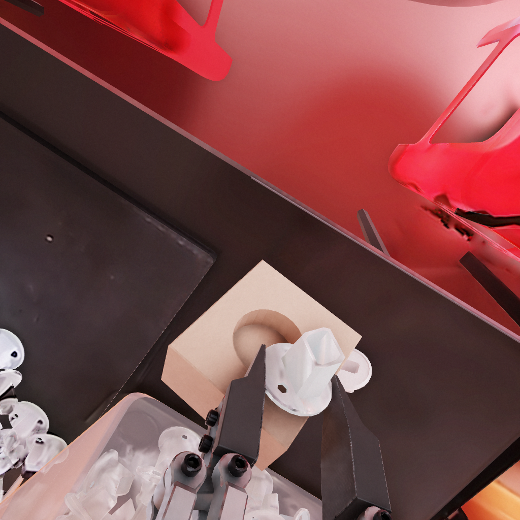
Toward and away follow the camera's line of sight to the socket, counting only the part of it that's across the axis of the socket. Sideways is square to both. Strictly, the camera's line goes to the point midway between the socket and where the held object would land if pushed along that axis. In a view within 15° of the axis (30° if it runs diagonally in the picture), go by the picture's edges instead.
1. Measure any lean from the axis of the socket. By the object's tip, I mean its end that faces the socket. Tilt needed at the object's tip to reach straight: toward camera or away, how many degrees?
Away, 15°
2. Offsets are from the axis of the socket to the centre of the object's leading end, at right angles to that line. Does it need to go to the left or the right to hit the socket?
left
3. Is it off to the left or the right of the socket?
right
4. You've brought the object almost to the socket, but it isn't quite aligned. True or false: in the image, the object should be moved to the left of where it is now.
True
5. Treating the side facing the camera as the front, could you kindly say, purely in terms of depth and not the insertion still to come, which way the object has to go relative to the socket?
Toward the back
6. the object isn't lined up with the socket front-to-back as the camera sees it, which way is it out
forward, toward the camera
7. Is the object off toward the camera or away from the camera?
toward the camera
